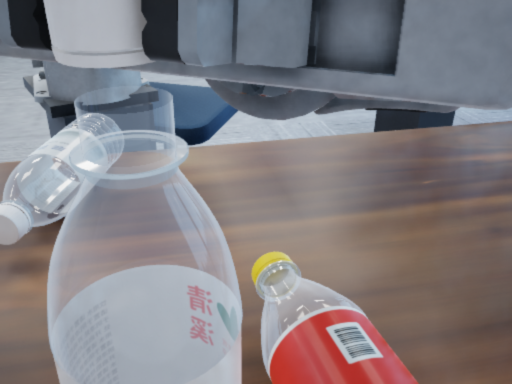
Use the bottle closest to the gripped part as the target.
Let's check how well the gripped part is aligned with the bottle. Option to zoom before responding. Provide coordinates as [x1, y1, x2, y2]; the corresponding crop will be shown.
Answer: [0, 0, 310, 310]
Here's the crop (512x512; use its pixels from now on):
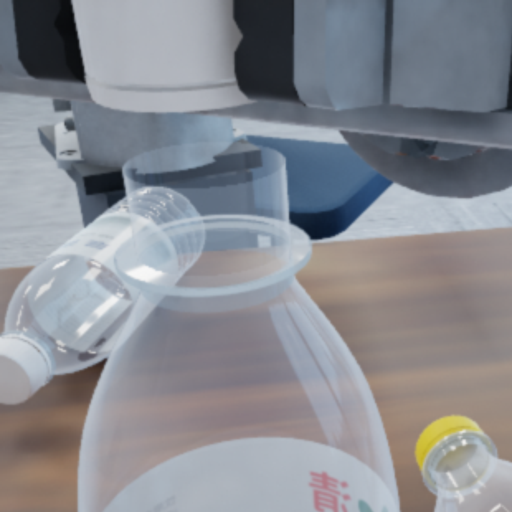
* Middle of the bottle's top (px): [215, 244]
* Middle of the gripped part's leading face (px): [194, 87]
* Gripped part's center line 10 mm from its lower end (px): [184, 21]
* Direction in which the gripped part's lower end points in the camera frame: [0.02, 0.88, 0.48]
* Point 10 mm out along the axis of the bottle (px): [209, 189]
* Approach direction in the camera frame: [-0.01, 0.89, 0.46]
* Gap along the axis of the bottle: 26.8 mm
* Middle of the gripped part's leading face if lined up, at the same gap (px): [197, 87]
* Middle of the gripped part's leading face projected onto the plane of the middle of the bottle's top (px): [212, 244]

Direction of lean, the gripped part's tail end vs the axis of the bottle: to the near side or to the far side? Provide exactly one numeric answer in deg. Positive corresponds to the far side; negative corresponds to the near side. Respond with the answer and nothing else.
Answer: -0.8

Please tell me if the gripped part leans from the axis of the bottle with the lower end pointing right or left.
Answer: Right

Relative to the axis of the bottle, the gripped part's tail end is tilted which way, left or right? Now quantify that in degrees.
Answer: 2.0 degrees left
